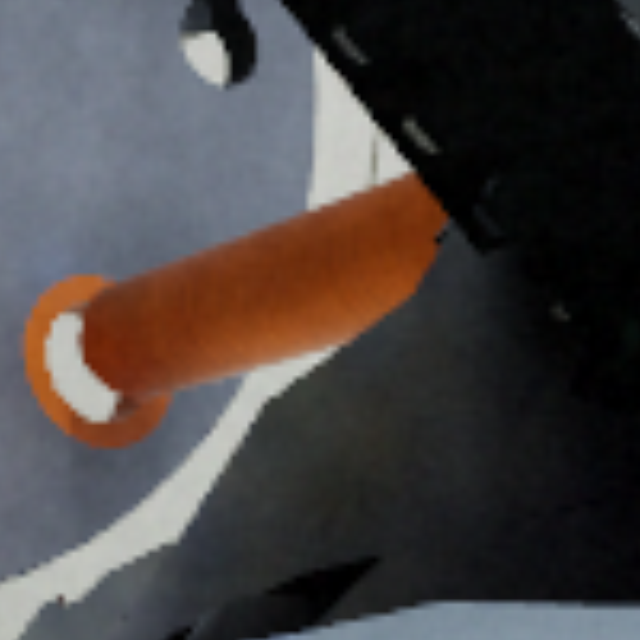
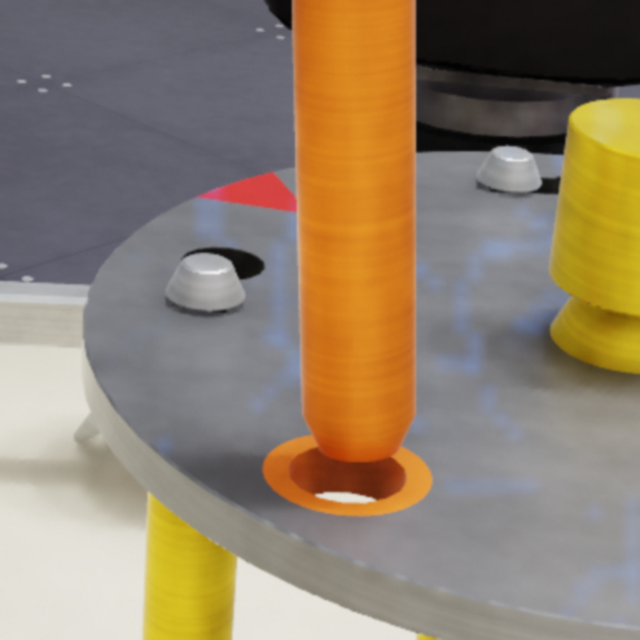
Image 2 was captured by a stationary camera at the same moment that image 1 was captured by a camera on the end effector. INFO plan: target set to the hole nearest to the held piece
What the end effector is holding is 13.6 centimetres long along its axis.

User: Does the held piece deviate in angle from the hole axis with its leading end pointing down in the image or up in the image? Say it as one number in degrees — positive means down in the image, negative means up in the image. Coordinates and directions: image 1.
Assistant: -2

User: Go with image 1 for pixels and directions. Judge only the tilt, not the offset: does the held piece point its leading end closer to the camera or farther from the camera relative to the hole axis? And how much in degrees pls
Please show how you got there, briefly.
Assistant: Leading end at (116, 345)
50 mm back along its center line: (387, 257)
If it were straight, that would be at (441, 218)
The difference has a component of 60.0 px closer to the camera
At about 8.6 px/mm, that's 60.0 / 8.6 = 7.0 mm
Its tail end leans asin(7.0 / 50) = 8° that way, so its leading end points farther from the camera
So: farther, 8°
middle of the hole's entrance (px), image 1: (99, 361)
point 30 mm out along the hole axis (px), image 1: (276, 294)
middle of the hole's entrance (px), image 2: (348, 473)
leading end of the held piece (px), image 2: (359, 446)
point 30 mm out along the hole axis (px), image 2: (372, 210)
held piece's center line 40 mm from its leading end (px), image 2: (354, 70)
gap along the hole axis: 3.2 mm
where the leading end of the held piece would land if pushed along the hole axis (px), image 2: (357, 473)
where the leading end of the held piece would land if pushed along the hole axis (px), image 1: (99, 351)

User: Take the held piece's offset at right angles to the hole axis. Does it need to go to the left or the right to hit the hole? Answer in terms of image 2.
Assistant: left
